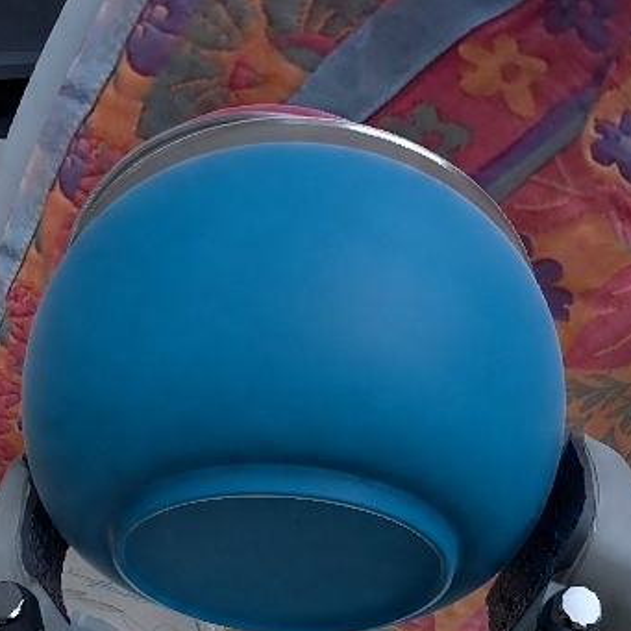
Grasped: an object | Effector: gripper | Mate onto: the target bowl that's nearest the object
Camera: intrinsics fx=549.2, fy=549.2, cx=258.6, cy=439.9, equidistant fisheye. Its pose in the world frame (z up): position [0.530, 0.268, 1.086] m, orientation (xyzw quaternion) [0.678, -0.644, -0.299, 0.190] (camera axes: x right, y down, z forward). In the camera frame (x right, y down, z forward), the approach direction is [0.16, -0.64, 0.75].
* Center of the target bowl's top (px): (259, 334)
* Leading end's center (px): (296, 353)
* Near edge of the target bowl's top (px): (314, 117)
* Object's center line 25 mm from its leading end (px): (291, 429)
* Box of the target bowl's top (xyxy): [58, 111, 480, 490]
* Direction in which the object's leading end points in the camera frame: [0.09, -0.78, 0.62]
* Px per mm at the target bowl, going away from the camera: 3.1
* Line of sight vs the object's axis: 42.3 deg
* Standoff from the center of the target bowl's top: 14 mm
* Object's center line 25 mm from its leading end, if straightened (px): (284, 413)
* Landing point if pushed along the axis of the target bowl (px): (301, 327)

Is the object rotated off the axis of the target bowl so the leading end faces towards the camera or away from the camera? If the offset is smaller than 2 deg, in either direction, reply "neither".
Towards

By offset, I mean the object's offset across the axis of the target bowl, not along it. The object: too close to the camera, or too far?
Too close

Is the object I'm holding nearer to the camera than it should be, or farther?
It's nearer than it should be.

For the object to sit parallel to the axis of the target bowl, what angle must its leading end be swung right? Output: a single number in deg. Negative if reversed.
+6.2

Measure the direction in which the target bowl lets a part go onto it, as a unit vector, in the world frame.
[0.00, 0.00, -1.00]

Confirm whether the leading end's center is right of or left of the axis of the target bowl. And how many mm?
11 mm right

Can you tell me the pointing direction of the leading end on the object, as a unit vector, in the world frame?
[0.19, 0.07, -0.98]
